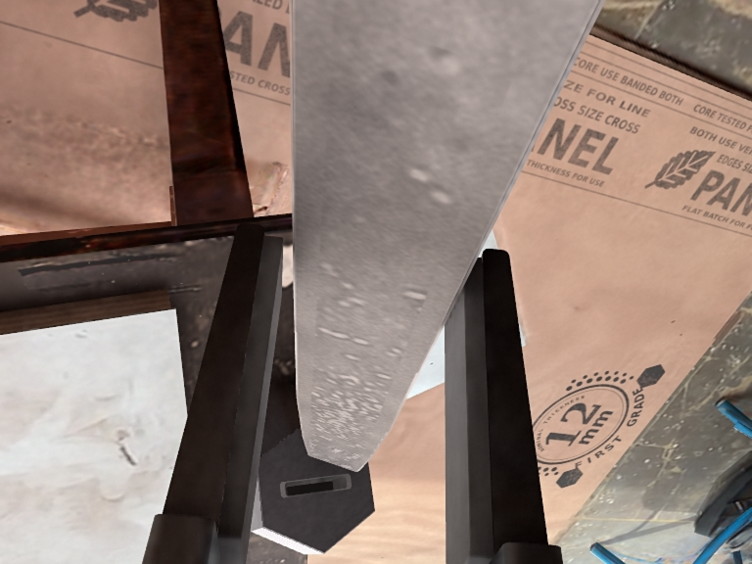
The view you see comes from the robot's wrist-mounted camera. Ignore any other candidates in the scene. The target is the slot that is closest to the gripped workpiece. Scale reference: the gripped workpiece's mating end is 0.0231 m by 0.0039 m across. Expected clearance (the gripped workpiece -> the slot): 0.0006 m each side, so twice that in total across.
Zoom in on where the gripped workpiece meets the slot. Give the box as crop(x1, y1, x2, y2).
crop(240, 360, 430, 550)
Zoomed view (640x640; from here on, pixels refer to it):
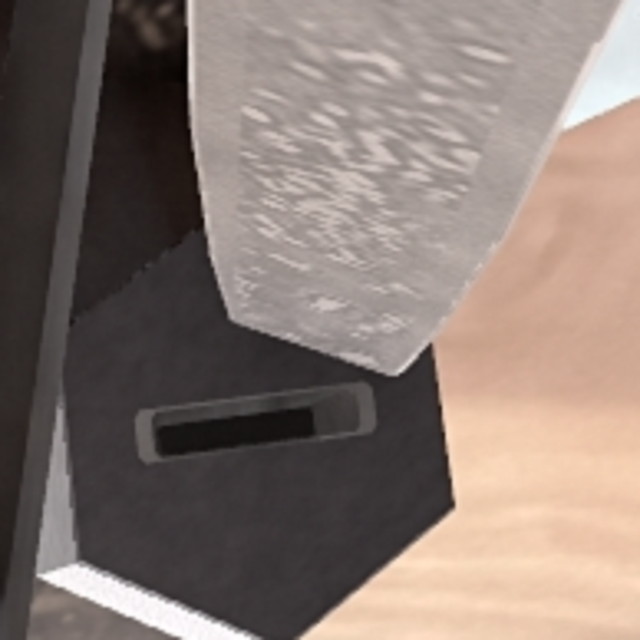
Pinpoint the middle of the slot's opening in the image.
(256,421)
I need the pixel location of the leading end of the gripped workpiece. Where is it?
(316,335)
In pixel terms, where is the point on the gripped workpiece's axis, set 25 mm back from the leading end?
(326,289)
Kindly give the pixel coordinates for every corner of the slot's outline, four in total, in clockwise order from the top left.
(150,412), (355,385), (361,430), (155,458)
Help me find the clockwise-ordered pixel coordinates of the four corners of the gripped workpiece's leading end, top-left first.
(234,292), (408,351), (399,379), (225,319)
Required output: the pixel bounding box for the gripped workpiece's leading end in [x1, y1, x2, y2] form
[225, 292, 408, 379]
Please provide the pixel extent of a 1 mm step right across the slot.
8.5
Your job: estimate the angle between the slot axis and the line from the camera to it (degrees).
11
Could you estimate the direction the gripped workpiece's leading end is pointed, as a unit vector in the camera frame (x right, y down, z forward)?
[-0.08, 0.38, 0.92]
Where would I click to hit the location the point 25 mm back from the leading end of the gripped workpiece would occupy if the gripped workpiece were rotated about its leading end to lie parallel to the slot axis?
(365,307)
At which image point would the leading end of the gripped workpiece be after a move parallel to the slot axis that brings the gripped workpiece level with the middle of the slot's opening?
(265,365)
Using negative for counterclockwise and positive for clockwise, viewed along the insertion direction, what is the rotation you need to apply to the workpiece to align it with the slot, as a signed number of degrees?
-27°
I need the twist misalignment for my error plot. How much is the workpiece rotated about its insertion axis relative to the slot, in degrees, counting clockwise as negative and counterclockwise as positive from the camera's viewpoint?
-27°
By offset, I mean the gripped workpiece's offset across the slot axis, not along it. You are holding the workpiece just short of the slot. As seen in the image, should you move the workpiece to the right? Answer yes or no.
No
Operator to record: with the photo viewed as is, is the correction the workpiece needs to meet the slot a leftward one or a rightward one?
Leftward
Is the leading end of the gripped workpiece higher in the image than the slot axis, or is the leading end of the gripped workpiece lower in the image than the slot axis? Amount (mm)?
6.4 mm higher
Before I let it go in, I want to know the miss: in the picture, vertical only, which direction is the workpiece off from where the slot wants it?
Up
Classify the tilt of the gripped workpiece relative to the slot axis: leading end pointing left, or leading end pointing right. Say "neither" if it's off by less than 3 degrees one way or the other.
Right
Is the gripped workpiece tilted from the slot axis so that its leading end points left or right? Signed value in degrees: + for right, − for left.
9
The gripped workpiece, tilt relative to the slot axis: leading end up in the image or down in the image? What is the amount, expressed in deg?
4 degrees down
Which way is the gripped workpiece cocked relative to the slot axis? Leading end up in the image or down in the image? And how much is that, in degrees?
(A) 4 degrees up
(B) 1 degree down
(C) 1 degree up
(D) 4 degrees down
D
